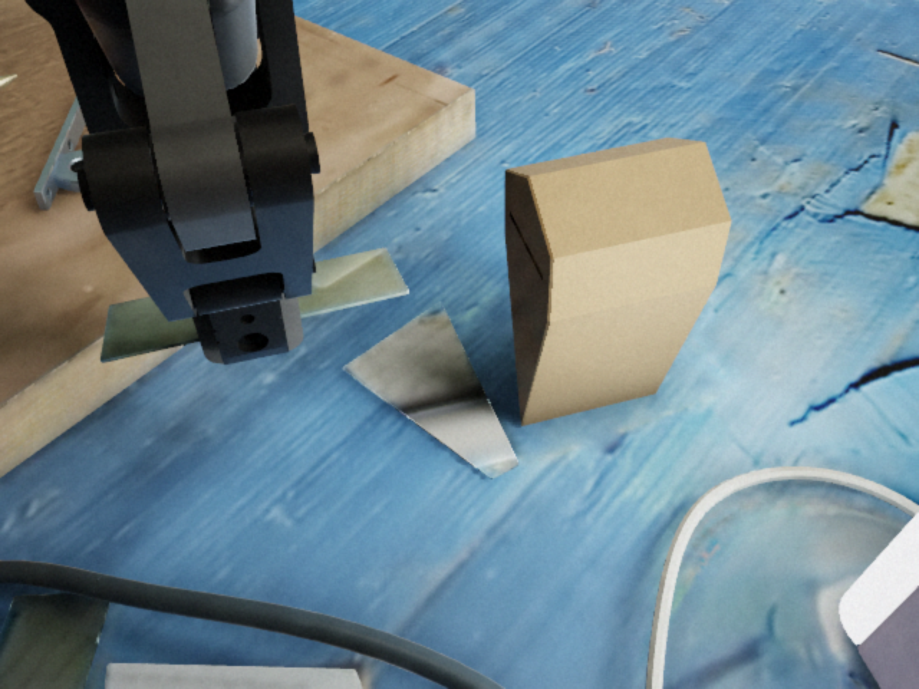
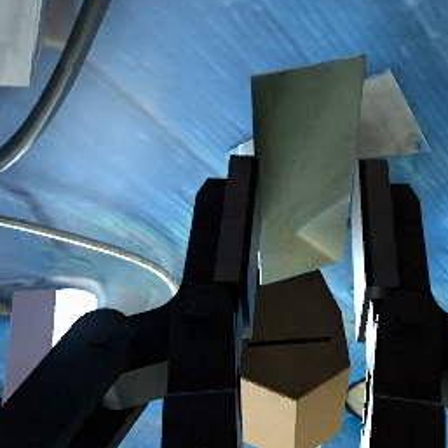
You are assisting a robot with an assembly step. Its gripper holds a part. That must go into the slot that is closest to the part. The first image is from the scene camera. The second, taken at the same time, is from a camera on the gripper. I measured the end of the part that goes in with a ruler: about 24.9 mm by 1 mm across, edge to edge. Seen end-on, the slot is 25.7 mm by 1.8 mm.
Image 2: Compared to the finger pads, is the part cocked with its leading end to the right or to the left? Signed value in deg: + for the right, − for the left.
0
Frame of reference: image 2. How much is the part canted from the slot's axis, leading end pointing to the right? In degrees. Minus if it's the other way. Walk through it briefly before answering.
Leading end at (301, 273)
50 mm back along its center line: (306, 139)
If it were straight, that would be at (308, 139)
The difference has a component of 1.7 px to the left
At about 4.42 px/mm, that's 1.7 / 4.42 = 0.4 mm
Its tail end leans asin(0.4 / 50) = 0° that way
Answer: 0
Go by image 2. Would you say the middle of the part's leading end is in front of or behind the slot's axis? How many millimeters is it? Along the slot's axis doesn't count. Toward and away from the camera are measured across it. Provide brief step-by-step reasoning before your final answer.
Image 2: leading end at (301, 273), slot at (289, 341)
Image 1: leading end at (399, 269), slot at (525, 244)
Let g be the gap along the axis, d the offset away from image 2's camera, and s the offset to the right in image 2
s ≈ 2.6 mm
In image 2 it looks 18.9 mm out along the axis: 0.53 g + 0.85 d - 0.01 s = 18.9
In image 1 it looks 31.4 mm out along the axis: 0.97 g + 0.19 d + 0.16 s = 31.4
Solving: g = 31.4 mm, d = 2.7 mm
Answer: Behind, 2.7 mm
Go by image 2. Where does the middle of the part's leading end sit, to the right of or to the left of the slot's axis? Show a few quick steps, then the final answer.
Leading end at (301, 273), slot at (289, 341)
Gap along the axis ≈ 31.5 mm
Pushed straight in, it lands at (298, 335)
Its miss has a component of 8.5 px to the right
Scale that way ≈ 3.22 px/mm
Offset = 8.5 / 3.22 = 2.6 mm
Answer: Right
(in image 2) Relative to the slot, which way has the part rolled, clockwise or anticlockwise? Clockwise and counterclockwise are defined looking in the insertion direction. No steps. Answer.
Anticlockwise
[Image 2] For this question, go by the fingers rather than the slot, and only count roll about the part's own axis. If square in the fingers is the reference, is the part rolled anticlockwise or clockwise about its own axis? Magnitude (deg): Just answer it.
Anticlockwise, 21°
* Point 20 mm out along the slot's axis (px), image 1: (447, 261)
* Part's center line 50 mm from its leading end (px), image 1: (193, 313)
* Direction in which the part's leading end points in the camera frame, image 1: [0.96, -0.22, 0.16]
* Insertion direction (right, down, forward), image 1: [0.96, -0.22, 0.16]
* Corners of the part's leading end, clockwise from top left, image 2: (260, 283), (340, 261), (341, 264), (262, 285)
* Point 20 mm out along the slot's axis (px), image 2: (291, 304)
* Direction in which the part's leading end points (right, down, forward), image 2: [-0.01, 0.66, 0.75]
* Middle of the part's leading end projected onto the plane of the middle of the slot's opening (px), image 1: (521, 243)
